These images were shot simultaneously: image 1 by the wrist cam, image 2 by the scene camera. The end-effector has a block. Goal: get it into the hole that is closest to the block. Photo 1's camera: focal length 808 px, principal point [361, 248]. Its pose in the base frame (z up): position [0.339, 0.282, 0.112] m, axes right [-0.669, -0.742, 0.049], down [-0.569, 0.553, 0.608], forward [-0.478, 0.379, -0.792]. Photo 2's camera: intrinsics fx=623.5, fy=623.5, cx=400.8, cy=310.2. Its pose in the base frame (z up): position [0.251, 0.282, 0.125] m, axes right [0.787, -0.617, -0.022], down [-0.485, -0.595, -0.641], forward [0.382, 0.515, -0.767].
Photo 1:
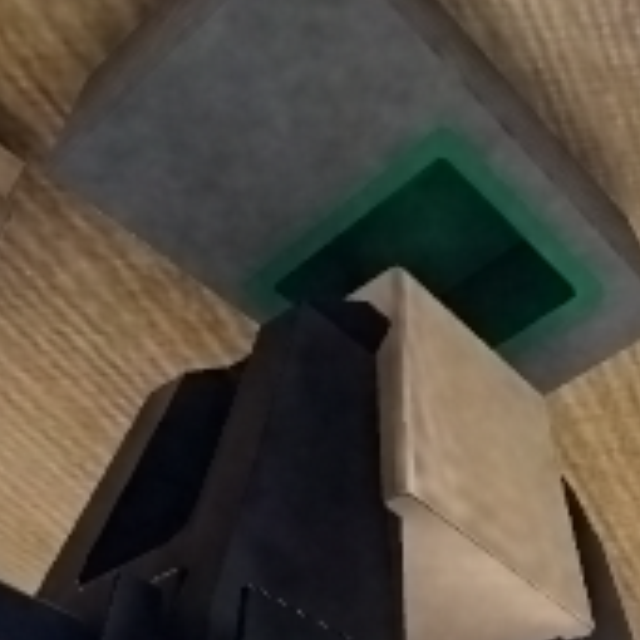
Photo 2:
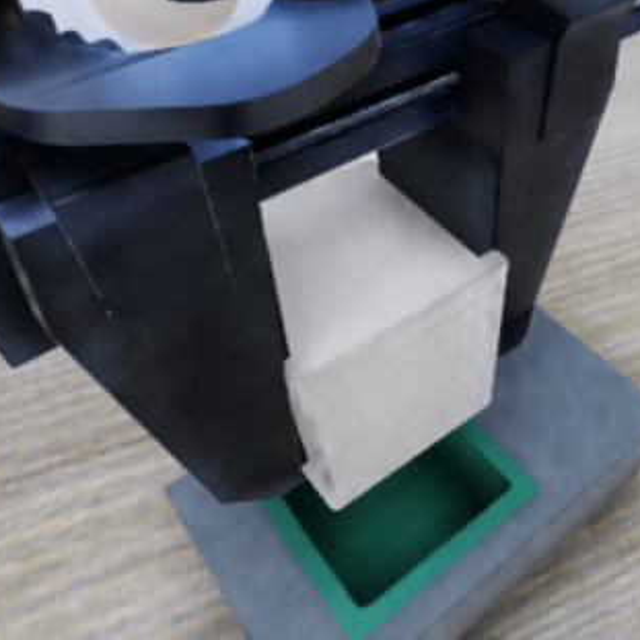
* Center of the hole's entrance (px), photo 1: [427, 290]
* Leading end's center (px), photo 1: [385, 389]
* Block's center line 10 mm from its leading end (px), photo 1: [386, 452]
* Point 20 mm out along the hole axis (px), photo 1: [446, 398]
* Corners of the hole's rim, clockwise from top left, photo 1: [269, 287], [442, 154], [580, 293], [415, 397]
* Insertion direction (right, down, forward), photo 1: [-0.05, -0.61, 0.79]
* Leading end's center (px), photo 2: [360, 392]
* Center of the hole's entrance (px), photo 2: [383, 474]
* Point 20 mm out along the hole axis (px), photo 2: [377, 414]
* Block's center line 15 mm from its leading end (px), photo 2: [353, 329]
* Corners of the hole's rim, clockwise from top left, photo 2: [257, 463], [401, 368], [514, 486], [360, 612]
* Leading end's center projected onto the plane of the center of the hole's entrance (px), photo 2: [366, 437]
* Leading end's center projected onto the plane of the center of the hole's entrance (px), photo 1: [377, 311]
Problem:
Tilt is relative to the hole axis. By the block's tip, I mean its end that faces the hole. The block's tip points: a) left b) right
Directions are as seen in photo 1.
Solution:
b
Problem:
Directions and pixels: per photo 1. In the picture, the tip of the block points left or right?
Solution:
right
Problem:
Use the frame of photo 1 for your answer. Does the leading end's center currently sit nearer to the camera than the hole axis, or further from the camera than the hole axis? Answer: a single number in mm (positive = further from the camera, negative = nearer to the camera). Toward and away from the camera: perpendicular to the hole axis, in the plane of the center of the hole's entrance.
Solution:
2.7
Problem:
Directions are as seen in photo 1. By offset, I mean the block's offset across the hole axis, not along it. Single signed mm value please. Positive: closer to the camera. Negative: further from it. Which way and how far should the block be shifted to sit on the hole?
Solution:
2.7
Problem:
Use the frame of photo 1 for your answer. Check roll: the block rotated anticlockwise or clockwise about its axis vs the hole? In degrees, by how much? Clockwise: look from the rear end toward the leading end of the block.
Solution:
Clockwise, 0.5°
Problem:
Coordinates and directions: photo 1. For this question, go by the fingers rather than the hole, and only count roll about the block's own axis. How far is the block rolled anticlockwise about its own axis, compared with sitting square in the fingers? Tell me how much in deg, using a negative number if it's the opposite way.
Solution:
-0.7
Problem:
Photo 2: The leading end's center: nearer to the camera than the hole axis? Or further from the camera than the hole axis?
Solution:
Further
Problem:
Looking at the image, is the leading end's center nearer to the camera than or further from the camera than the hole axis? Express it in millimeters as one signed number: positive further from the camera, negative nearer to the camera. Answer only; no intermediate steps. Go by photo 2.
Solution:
7.5
